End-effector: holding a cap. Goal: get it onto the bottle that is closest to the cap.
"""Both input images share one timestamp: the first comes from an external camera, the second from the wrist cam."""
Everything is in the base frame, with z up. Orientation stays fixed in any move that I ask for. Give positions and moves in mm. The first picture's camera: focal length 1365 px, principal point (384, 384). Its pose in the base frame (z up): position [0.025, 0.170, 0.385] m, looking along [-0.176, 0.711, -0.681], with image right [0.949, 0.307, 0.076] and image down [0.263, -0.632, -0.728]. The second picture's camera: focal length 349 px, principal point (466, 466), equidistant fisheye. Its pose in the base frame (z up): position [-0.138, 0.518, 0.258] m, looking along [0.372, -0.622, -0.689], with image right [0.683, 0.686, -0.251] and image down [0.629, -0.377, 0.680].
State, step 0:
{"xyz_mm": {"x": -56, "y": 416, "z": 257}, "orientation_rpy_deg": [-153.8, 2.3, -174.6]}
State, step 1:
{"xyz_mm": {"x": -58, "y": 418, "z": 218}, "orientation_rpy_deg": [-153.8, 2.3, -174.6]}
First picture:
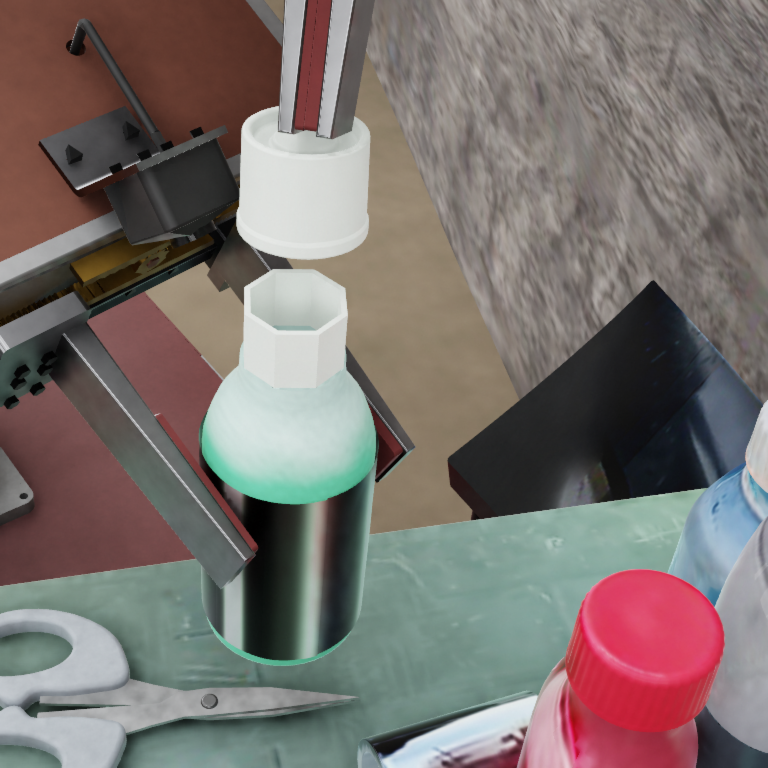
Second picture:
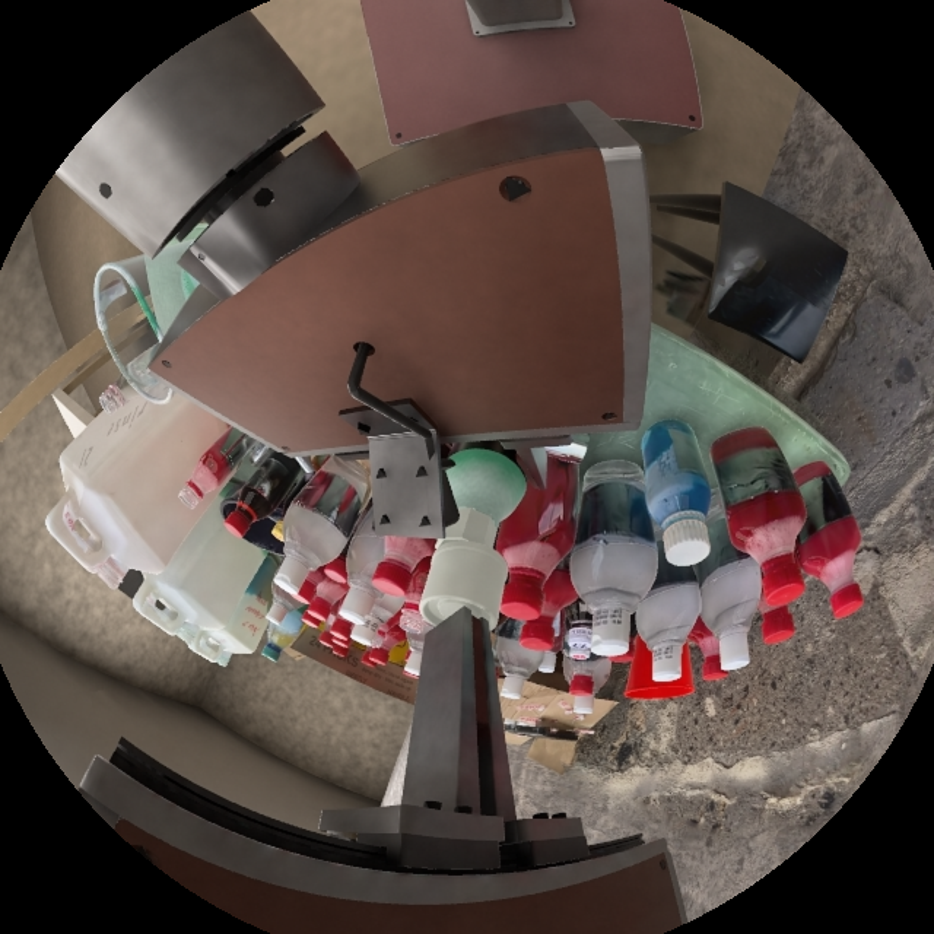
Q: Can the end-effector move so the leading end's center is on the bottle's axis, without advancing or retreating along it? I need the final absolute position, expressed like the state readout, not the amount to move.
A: {"x": -55, "y": 405, "z": 218}
